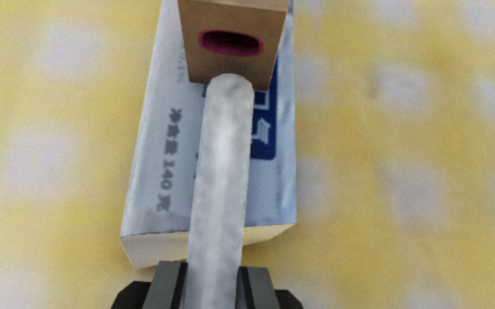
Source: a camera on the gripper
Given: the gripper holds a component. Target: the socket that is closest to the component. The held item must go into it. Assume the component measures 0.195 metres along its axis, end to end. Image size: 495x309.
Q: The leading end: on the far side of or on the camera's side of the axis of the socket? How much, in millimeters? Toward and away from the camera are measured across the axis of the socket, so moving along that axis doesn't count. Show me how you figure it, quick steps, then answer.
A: Leading end at (232, 74), socket at (230, 43)
Gap along the axis ≈ 2.6 mm
Pushed straight in, it lands at (233, 67)
Its miss has a component of 23.2 px away from the camera
Scale that way ≈ 2.1 px/mm
Offset = 23.2 / 2.1 = 11.0 mm
So: 11.0 mm to the far side
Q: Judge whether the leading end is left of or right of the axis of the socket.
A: right
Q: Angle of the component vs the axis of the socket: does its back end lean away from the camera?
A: yes
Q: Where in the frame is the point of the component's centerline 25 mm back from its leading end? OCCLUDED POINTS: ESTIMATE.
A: (222, 153)
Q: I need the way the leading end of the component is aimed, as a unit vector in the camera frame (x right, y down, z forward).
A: [0.10, -0.96, 0.28]
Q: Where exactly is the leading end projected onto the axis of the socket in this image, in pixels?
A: (229, 51)
